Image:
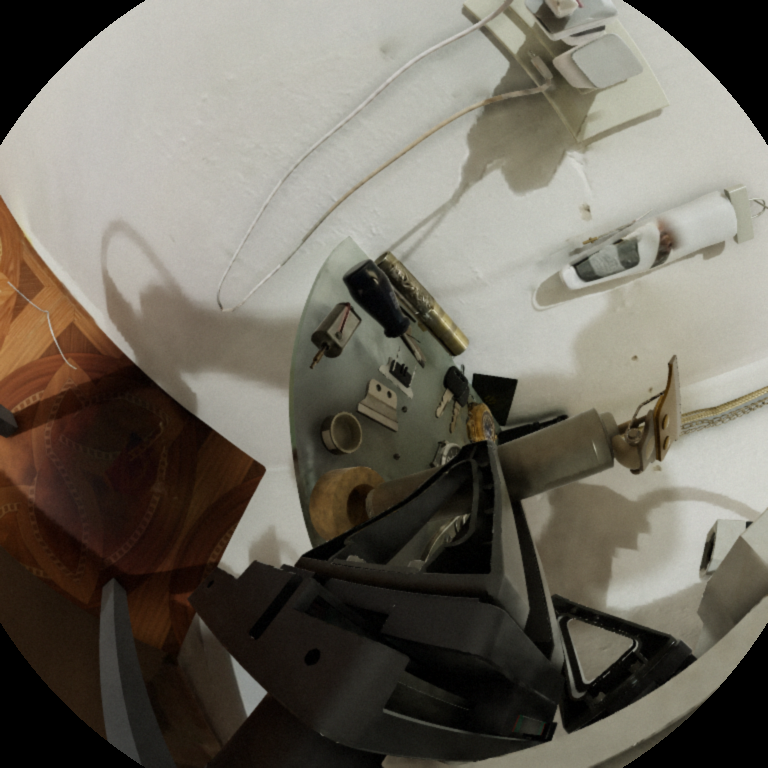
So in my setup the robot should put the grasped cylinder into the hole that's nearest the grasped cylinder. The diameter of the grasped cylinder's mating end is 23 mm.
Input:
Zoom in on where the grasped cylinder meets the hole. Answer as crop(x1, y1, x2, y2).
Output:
crop(250, 400, 480, 630)
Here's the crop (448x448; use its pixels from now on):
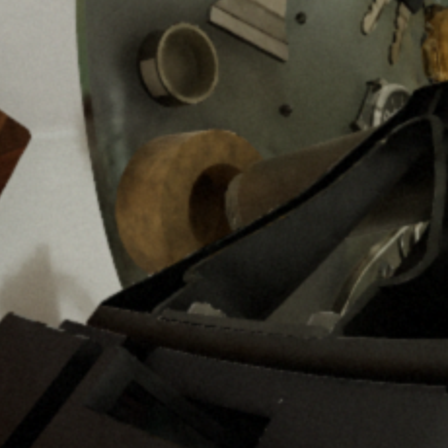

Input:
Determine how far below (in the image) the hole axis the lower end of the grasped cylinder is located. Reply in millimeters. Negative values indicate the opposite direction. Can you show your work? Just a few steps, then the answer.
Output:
Leading end at (249, 209), hole at (223, 209)
Gap along the axis ≈ 6.2 mm
Pushed straight in, it lands at (232, 209)
Its miss has a component of 0.6 px toward the bottom of the picture
Scale that way ≈ 3.81 px/mm
Offset = 0.6 / 3.81 = 0.2 mm
=> 0.2

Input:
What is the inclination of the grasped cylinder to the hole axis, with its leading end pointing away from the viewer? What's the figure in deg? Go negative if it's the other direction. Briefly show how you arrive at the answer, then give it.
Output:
If it were straight, the grasped cylinder would be seen about 46° from end-on
It's seen about 51° from end-on
Its back end leans 51 - 46 = 5° away from the viewer, so its leading end points toward the viewer
=> -5

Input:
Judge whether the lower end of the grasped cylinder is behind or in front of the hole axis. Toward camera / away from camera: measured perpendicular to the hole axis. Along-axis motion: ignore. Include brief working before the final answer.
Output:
Leading end at (249, 209), hole at (223, 209)
Gap along the axis ≈ 6.2 mm
Pushed straight in, it lands at (232, 209)
Its miss has a component of 8.4 px away from the viewer
Scale that way ≈ 2.81 px/mm
Offset = 8.4 / 2.81 = 3.0 mm
=> behind

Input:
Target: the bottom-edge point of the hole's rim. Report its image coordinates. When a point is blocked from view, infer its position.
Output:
(223, 254)

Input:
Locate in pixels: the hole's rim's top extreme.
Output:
(224, 163)

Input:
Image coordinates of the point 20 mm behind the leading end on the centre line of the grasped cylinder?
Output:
(315, 195)

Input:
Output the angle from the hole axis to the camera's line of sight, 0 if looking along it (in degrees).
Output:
44

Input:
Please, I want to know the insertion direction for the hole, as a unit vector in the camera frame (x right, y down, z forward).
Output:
[-0.73, 0.26, 0.63]
